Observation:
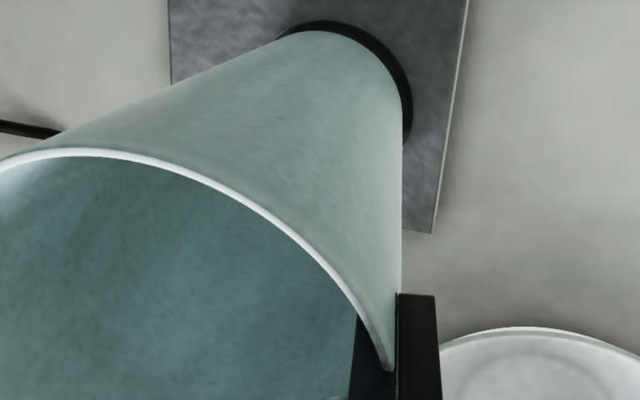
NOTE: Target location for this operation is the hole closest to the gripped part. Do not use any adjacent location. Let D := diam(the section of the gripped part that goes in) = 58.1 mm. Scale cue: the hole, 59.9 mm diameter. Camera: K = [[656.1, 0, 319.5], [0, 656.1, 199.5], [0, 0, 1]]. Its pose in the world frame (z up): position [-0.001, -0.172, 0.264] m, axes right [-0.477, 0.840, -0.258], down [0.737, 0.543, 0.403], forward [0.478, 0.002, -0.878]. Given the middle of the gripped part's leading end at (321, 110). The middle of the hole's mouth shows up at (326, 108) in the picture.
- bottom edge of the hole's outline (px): (326, 187)
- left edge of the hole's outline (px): (246, 102)
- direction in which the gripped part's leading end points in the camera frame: [0.24, -0.48, 0.85]
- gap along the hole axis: 3.7 mm
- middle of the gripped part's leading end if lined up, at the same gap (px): (324, 111)
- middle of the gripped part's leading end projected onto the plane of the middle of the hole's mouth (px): (324, 107)
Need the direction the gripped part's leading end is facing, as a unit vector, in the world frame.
[-0.06, -0.06, -1.00]
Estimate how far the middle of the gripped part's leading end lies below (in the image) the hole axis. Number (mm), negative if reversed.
-0.2
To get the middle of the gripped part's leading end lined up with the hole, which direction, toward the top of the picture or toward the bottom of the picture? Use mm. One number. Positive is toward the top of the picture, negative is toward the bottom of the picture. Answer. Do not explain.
-0.2
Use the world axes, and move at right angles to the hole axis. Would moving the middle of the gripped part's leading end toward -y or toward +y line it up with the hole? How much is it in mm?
0.9 mm +y
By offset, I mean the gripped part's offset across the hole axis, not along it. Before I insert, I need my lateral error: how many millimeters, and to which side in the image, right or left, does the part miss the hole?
0.9 mm, left
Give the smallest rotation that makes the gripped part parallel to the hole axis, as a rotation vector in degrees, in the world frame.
[3, -3, 0]
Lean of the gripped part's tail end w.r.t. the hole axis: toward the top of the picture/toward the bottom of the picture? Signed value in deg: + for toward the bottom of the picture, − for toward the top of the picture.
+5
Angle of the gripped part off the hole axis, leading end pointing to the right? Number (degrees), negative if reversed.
-1
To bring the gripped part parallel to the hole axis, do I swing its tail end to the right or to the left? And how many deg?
1° left
